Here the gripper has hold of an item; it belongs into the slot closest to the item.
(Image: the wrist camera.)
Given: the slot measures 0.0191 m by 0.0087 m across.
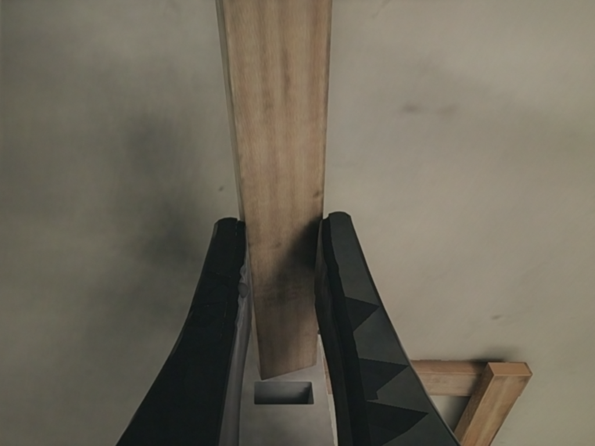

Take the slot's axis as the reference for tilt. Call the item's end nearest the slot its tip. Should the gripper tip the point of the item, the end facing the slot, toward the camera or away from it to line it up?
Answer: Toward the camera
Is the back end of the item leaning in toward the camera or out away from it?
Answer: toward
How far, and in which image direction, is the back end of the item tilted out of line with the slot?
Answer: 5° to the left
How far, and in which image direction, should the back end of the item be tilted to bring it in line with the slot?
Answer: 5° to the right
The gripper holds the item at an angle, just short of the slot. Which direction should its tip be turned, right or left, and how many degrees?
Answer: Left, 5 degrees
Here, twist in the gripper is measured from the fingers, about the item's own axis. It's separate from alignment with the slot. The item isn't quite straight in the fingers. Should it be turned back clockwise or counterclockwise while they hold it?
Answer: It should be turned back clockwise, 16 degrees.
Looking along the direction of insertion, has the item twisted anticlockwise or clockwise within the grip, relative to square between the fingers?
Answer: anticlockwise
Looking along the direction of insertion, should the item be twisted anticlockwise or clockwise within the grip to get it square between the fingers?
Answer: clockwise
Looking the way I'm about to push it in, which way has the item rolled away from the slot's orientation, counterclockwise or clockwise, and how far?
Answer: Counterclockwise, 14°.
